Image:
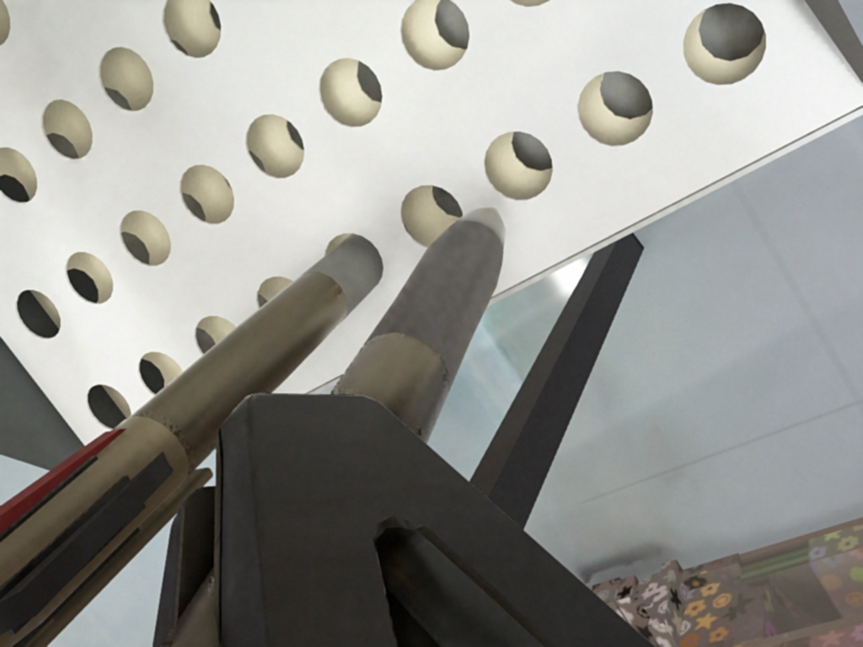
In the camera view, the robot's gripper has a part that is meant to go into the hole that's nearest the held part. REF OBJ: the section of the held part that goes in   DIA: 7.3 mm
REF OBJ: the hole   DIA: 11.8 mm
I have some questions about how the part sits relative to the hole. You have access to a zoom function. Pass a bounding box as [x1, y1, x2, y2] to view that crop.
[360, 50, 630, 320]
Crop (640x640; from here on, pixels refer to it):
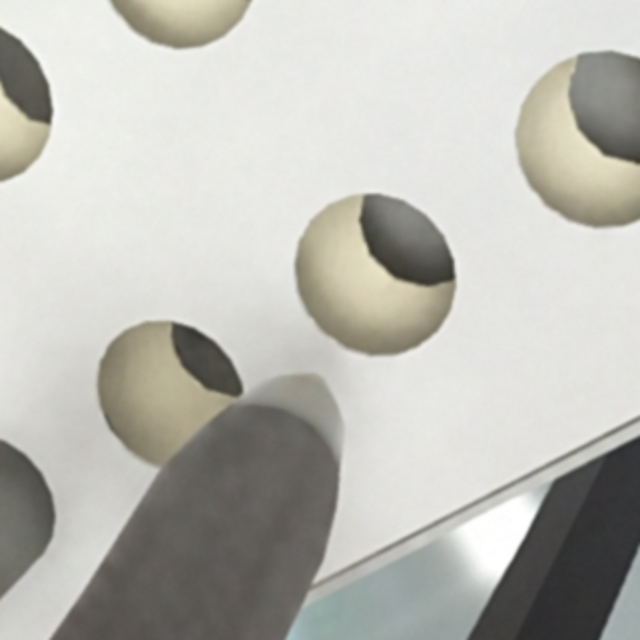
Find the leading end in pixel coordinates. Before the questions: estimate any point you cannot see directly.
(311, 389)
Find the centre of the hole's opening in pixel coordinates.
(373, 276)
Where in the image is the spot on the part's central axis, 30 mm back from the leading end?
(200, 587)
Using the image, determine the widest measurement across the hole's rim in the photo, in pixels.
170 px
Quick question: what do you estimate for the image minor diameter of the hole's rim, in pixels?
158 px
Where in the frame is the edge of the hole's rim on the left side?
(292, 268)
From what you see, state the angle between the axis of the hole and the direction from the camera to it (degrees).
22.2°
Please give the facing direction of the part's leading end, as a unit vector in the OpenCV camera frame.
[0.25, -0.45, 0.86]
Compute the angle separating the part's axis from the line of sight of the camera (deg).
23.9°
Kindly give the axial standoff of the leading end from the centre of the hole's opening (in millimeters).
17 mm
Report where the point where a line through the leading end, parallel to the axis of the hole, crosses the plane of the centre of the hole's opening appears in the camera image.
(378, 312)
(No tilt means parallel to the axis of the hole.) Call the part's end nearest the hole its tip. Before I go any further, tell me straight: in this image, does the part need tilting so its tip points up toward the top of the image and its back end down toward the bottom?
No
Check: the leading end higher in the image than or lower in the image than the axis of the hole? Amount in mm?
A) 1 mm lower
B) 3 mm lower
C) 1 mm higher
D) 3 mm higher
B
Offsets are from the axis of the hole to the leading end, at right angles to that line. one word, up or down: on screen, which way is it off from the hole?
down
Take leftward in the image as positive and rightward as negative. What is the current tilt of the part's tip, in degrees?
5.1°
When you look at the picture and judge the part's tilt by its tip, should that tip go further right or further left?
The tip should go further right.
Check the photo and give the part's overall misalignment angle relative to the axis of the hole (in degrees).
5.3°
